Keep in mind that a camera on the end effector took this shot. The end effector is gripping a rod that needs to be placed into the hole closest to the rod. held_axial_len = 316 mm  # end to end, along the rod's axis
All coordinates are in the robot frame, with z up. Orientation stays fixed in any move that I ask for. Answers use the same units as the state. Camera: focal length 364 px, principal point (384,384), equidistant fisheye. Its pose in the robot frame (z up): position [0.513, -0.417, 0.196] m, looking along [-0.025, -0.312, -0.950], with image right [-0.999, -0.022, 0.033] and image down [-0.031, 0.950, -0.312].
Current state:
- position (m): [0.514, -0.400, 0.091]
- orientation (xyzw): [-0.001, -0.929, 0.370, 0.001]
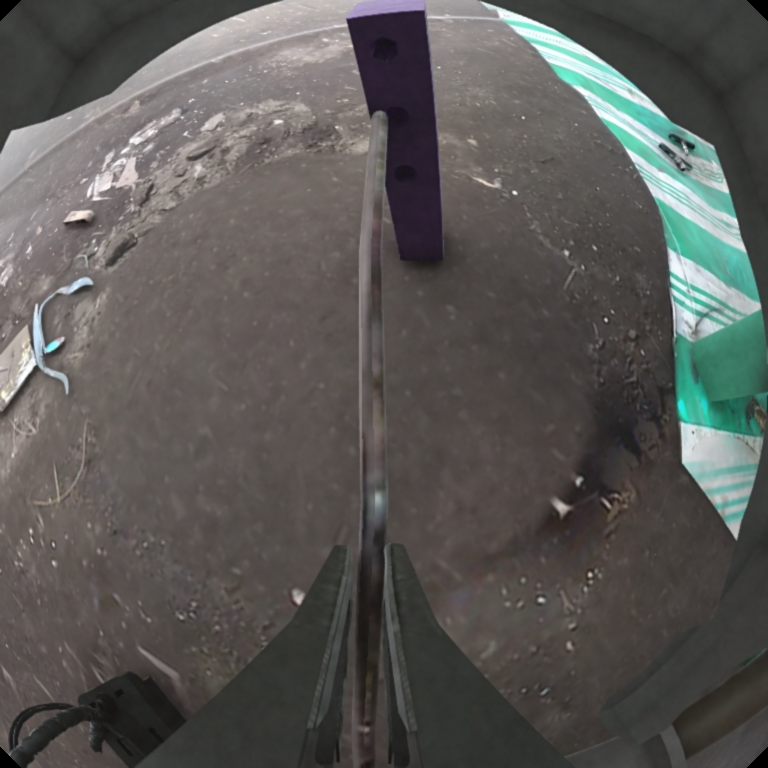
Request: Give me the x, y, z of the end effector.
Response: [0.514, -0.400, 0.091]
